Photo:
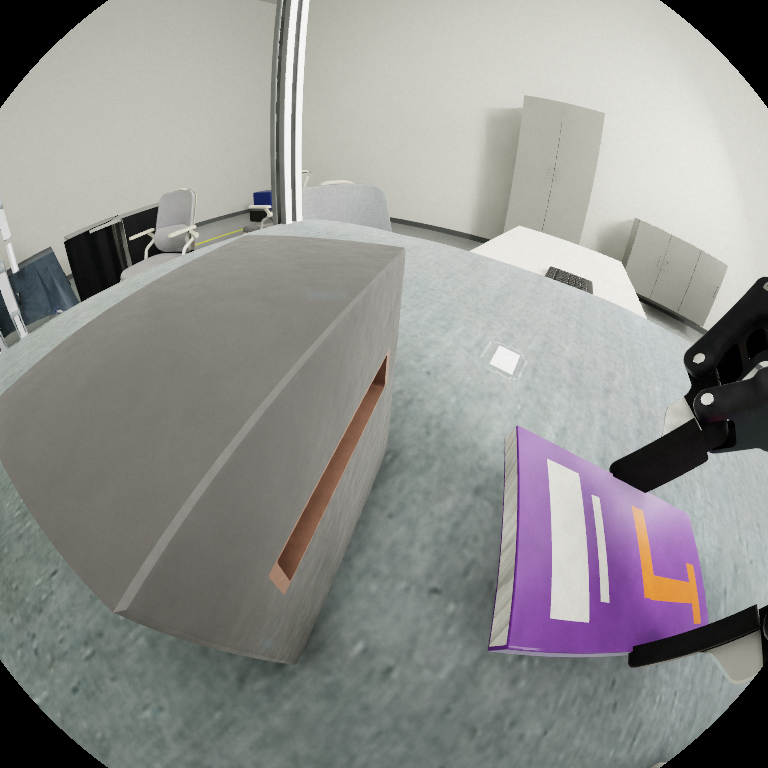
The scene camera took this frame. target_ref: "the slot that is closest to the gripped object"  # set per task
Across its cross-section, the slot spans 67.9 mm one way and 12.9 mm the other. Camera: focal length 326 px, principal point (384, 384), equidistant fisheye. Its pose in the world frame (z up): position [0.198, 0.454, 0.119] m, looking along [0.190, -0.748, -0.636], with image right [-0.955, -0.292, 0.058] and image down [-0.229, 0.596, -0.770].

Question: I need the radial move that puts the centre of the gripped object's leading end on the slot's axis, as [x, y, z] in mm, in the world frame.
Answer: [0.0, -5.8, 4.9]
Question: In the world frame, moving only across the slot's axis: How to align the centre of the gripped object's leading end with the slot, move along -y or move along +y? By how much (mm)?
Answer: 5.8 mm -y
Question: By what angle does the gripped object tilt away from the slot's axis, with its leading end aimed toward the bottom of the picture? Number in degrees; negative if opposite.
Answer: -7.8
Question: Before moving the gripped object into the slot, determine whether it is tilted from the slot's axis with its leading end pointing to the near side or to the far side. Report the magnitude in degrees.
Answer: 16.0° to the near side
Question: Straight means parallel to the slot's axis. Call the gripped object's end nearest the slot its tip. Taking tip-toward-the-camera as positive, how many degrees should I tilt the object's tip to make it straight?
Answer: -16.0 degrees
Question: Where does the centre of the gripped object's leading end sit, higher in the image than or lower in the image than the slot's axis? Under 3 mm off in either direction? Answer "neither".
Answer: lower
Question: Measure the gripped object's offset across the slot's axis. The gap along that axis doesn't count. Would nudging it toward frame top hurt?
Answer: No
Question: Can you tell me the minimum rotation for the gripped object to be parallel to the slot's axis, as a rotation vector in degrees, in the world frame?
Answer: [0, 18, -2]
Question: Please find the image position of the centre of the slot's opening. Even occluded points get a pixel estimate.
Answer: (346, 449)
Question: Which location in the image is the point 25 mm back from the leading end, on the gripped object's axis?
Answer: (577, 545)
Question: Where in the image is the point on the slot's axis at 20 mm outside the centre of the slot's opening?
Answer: (425, 471)
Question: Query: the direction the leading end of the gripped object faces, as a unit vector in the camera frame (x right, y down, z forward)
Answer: [-0.90, -0.43, -0.04]
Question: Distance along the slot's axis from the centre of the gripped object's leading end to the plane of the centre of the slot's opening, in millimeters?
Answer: 43.4 mm
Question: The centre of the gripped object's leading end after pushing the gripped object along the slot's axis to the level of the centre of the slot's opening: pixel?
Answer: (338, 478)
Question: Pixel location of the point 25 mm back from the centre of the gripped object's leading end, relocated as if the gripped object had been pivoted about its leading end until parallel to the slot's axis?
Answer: (595, 536)
